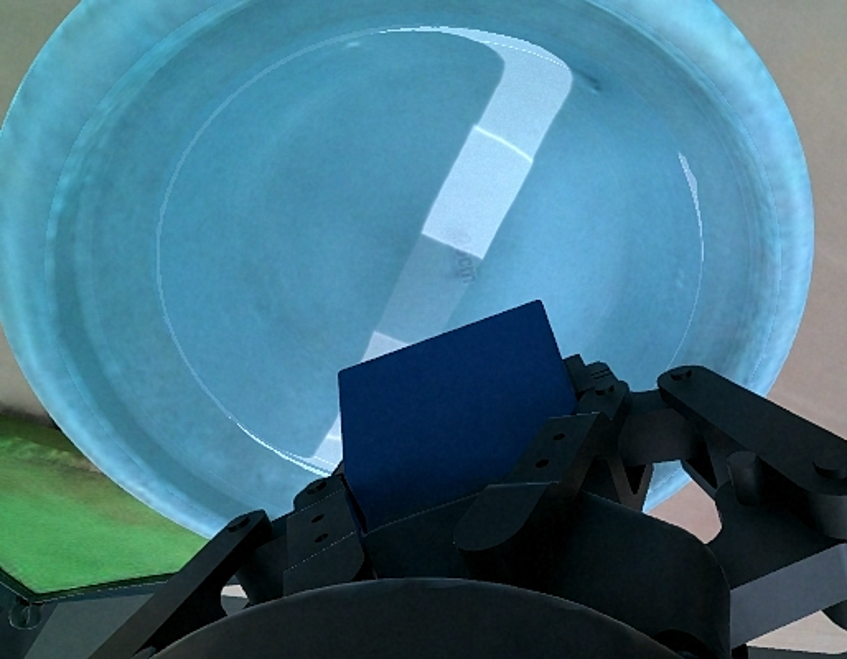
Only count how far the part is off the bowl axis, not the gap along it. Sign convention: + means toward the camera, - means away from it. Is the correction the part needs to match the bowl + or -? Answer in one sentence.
The correction is -.
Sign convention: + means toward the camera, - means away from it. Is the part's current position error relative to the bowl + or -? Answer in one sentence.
The error is +.
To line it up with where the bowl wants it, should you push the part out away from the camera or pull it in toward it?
Push out
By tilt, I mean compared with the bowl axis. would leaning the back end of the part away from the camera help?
no
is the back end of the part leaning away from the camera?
yes
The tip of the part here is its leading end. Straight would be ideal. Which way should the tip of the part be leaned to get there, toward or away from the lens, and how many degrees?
Away from the lens, 22.7°
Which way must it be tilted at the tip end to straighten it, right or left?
right
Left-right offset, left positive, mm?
-2.0 mm
